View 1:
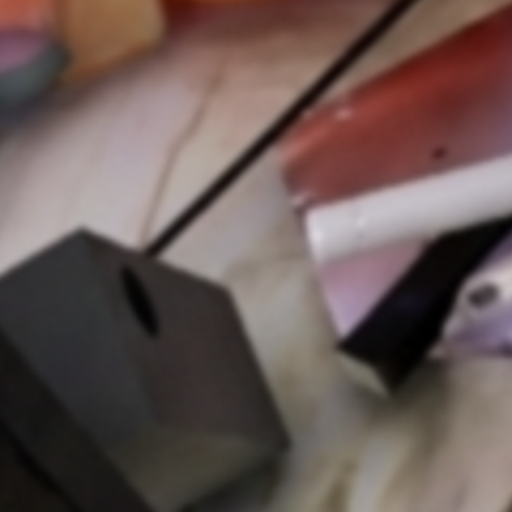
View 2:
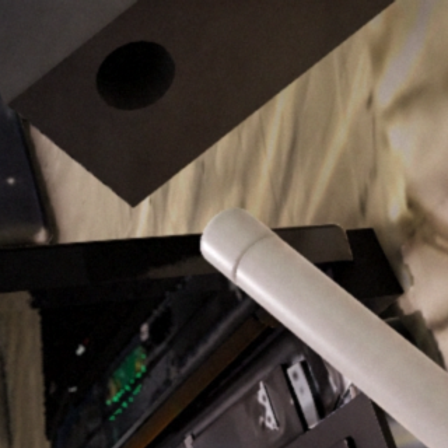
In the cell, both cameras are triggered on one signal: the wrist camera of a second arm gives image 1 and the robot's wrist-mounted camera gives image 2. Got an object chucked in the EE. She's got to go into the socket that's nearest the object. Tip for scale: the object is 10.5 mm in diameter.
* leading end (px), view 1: [310, 240]
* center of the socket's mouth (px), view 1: [140, 301]
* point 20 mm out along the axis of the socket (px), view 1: [230, 251]
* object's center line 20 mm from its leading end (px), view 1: [413, 211]
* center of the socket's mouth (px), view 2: [136, 76]
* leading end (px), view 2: [220, 229]
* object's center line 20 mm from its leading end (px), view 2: [302, 297]
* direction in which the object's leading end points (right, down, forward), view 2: [-0.73, -0.56, 0.39]
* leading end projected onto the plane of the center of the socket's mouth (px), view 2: [142, 106]
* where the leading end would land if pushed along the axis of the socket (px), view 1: [146, 330]
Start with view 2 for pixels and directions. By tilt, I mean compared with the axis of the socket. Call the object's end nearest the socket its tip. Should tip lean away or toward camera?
away
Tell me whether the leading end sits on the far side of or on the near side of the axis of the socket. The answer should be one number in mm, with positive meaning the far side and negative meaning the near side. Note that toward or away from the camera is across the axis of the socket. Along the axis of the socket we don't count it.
+6.7
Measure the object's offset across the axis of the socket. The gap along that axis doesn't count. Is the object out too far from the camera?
Yes
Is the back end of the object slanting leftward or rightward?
It slants rightward.
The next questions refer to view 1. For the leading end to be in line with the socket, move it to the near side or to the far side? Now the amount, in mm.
4.7 mm to the far side
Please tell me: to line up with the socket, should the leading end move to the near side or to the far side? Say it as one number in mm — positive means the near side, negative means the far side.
-4.7
